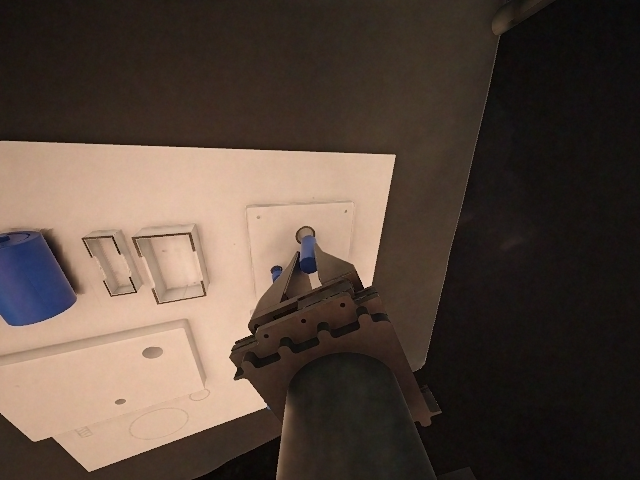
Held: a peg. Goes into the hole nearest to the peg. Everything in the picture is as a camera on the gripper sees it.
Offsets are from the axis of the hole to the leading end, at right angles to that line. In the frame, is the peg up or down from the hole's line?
It's down from the line in the frame.
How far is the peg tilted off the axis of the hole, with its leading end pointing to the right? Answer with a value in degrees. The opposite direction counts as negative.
16
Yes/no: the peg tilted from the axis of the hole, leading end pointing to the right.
Yes
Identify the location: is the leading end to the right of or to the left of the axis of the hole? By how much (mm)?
Right, 2 mm
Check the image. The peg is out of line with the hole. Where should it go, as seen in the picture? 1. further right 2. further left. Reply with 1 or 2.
2
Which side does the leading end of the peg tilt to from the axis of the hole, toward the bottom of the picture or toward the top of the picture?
Down
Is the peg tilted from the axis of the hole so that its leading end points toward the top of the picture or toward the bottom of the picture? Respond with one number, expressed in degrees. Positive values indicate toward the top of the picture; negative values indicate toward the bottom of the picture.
-4
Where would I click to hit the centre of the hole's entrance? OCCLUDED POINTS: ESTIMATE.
[305, 235]
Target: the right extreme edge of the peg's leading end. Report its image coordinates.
[316, 241]
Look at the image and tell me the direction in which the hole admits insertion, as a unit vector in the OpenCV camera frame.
[-0.34, -0.41, 0.85]
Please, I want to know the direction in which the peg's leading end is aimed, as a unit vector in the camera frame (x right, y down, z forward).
[-0.06, -0.37, 0.93]
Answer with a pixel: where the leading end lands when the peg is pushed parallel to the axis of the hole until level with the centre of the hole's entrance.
[307, 239]
